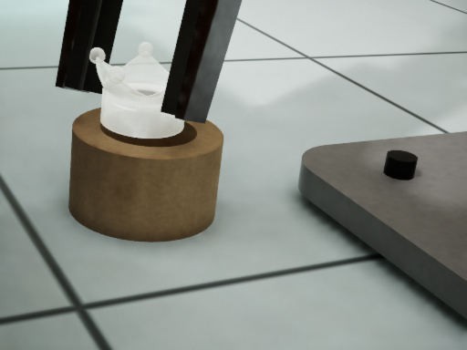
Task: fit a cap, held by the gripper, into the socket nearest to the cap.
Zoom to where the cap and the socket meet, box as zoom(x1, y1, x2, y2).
zoom(10, 0, 210, 200)
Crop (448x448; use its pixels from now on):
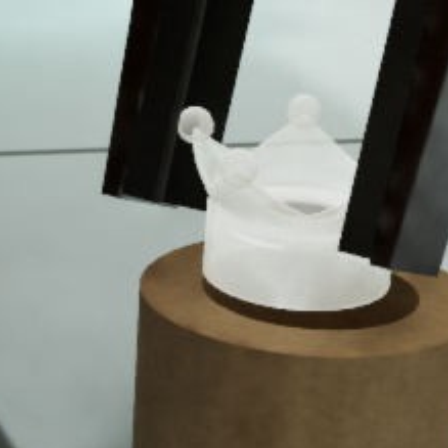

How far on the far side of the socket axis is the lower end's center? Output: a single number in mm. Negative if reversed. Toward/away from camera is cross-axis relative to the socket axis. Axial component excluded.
-1.2

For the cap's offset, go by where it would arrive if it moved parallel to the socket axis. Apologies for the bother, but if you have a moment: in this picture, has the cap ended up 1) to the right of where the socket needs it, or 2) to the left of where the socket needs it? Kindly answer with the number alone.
2

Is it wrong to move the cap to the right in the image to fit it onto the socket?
No
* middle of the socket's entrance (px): (311, 289)
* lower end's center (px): (296, 276)
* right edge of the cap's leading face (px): (389, 285)
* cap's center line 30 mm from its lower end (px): (308, 137)
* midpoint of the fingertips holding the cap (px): (267, 238)
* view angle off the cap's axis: 70°
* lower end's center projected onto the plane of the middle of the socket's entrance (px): (295, 290)
